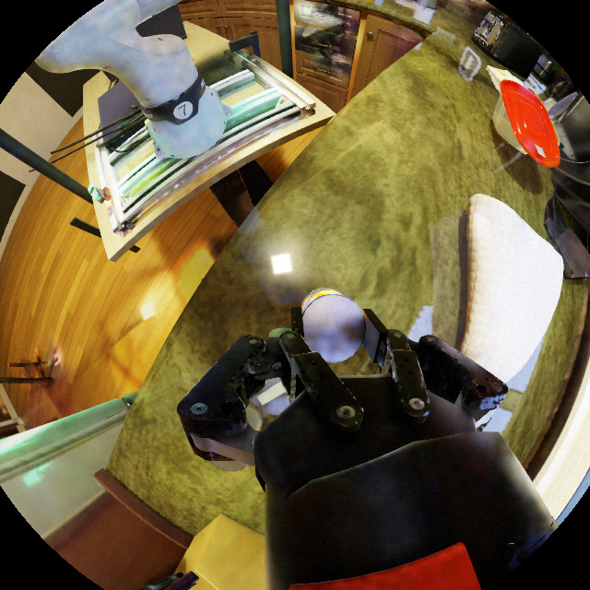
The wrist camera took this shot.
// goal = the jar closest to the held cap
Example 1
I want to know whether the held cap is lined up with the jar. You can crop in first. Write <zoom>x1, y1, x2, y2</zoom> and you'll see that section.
<zoom>240, 260, 380, 400</zoom>
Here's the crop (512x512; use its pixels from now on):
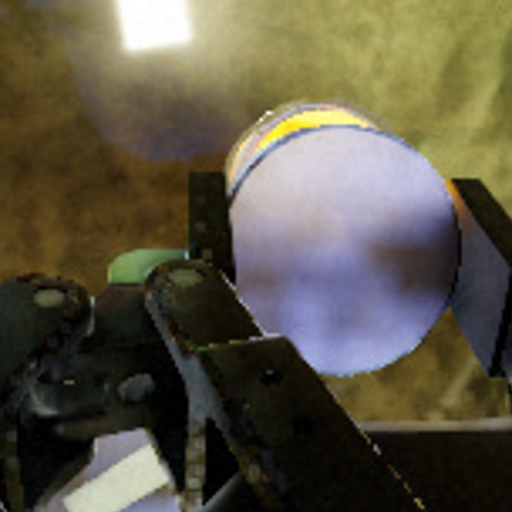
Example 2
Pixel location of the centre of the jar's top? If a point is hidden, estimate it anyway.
[328, 189]
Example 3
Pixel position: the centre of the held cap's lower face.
[331, 244]
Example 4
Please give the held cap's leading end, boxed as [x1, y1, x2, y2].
[213, 125, 445, 363]
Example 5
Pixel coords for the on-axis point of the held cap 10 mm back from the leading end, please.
[338, 246]
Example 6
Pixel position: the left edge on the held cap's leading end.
[211, 245]
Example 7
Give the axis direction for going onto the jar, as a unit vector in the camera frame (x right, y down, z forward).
[0.03, 0.10, 0.99]
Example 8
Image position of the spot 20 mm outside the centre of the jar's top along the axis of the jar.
[340, 185]
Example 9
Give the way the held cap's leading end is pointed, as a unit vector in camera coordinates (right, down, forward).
[0.02, 0.09, 1.00]
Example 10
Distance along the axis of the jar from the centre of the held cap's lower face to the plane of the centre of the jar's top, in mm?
Hard to tell when looking along the axis: about 15 to 35 mm. A side view would settle it.
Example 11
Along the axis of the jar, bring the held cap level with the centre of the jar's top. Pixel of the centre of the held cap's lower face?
[320, 242]
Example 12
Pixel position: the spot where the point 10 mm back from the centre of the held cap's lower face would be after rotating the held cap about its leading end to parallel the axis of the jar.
[337, 246]
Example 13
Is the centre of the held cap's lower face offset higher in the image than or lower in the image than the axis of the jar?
lower
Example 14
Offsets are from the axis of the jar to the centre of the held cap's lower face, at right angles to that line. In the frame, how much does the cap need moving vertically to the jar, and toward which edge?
11.4 mm, toward the top edge
